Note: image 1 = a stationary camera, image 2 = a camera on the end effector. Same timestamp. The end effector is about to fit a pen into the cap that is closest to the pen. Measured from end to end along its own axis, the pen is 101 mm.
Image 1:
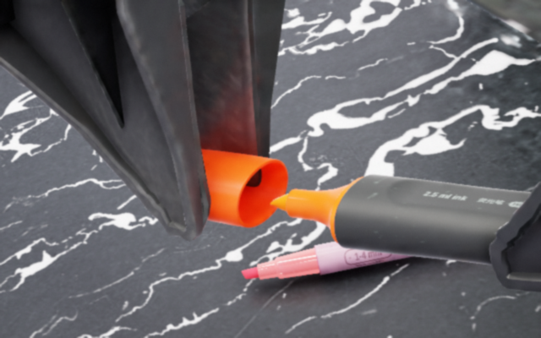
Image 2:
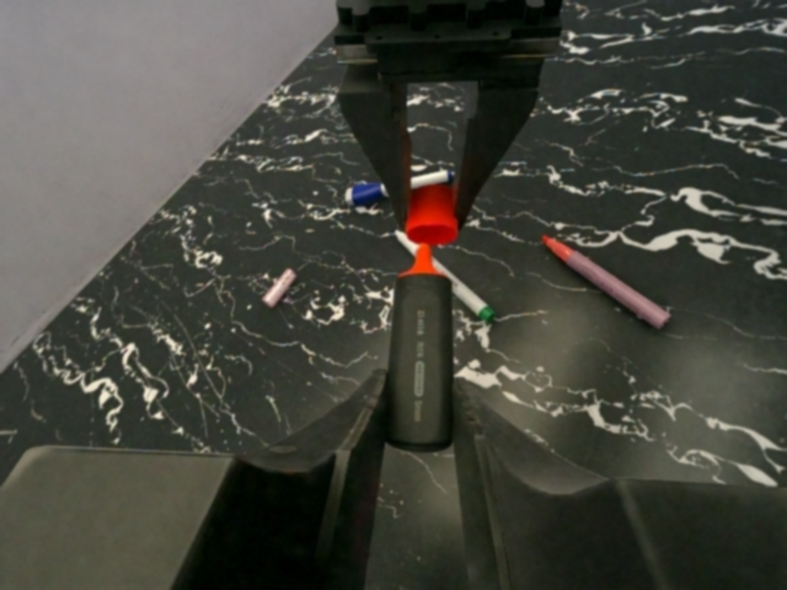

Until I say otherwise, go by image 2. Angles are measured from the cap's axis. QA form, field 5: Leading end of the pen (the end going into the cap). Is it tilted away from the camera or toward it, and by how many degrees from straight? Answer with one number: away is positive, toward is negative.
3°
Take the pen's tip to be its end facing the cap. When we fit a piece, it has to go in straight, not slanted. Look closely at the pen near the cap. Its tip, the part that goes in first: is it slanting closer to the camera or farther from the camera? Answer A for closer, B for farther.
B
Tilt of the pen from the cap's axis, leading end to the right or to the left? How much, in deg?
0°
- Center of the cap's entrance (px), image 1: x=263, y=193
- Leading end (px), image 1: x=273, y=200
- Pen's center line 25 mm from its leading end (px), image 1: x=352, y=210
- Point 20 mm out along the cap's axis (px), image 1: x=324, y=204
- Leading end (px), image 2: x=424, y=243
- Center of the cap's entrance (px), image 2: x=431, y=235
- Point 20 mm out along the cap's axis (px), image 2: x=430, y=265
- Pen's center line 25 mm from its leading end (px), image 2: x=423, y=280
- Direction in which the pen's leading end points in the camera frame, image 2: [0.07, -0.80, 0.60]
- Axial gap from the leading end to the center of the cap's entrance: 5.7 mm
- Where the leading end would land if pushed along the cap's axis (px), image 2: x=424, y=235
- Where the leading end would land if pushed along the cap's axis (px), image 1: x=256, y=197
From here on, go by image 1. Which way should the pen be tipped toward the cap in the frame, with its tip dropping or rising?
rising
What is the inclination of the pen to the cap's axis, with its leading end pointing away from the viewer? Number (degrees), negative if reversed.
1
